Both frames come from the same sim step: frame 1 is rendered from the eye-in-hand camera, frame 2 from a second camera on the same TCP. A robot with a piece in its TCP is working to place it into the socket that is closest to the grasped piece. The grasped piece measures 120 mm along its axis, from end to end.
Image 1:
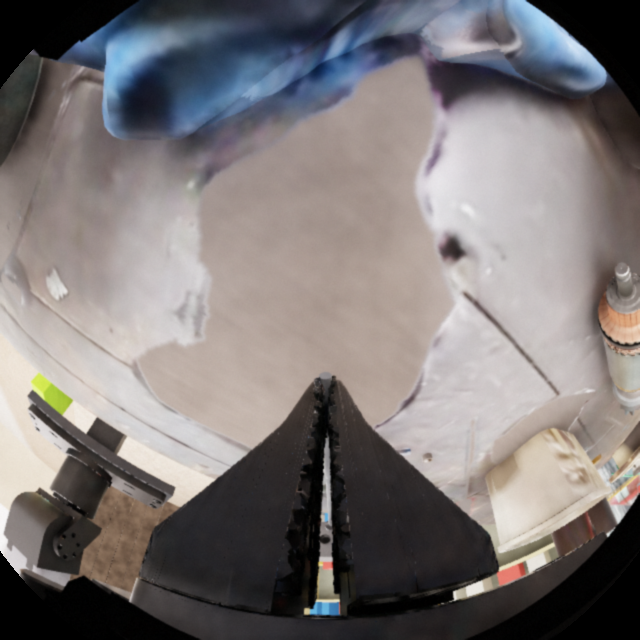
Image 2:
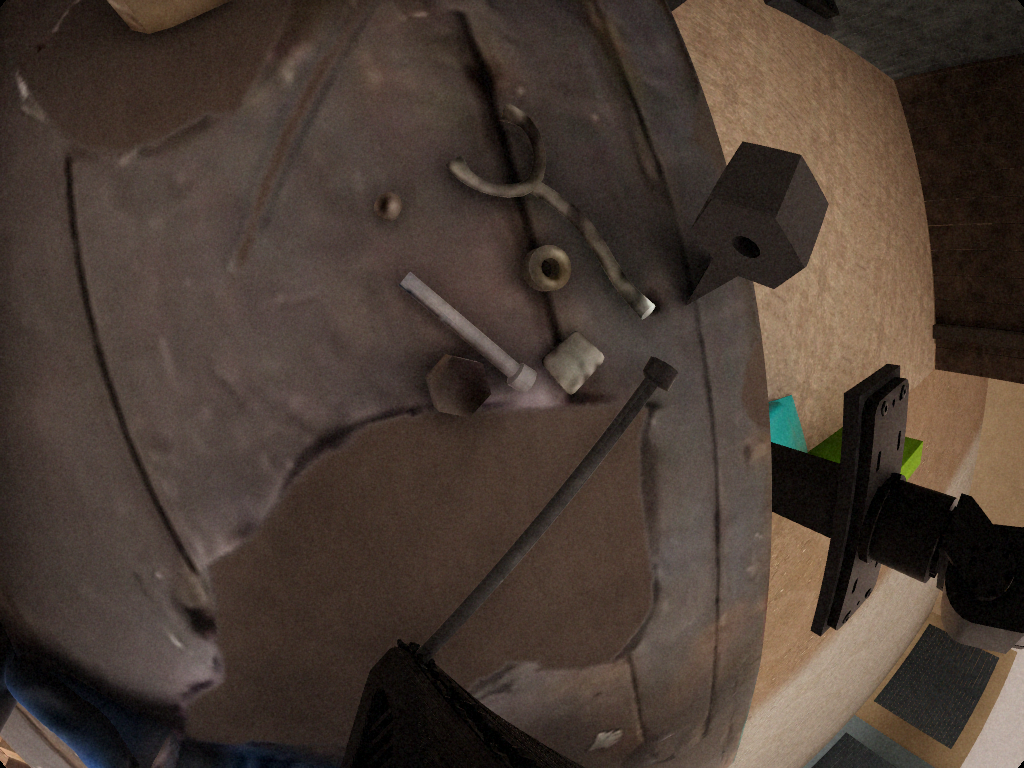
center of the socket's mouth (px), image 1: x=324, y=539
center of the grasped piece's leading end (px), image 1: x=331, y=527
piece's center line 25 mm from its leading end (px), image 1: x=330, y=511
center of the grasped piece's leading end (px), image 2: x=665, y=364
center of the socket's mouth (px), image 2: x=745, y=247
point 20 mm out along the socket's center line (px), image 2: x=717, y=303
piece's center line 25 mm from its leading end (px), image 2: x=599, y=454
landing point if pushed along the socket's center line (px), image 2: x=738, y=229
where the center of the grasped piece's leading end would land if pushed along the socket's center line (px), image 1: x=333, y=541
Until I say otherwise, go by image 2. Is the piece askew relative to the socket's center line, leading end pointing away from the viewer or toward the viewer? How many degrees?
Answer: 5° toward
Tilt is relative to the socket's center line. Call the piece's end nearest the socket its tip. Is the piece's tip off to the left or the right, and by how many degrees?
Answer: The right, 4°
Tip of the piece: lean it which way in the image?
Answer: Left
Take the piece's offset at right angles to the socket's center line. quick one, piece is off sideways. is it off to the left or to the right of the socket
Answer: to the left
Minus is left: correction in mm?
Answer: 3.9 mm
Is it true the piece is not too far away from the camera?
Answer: Yes
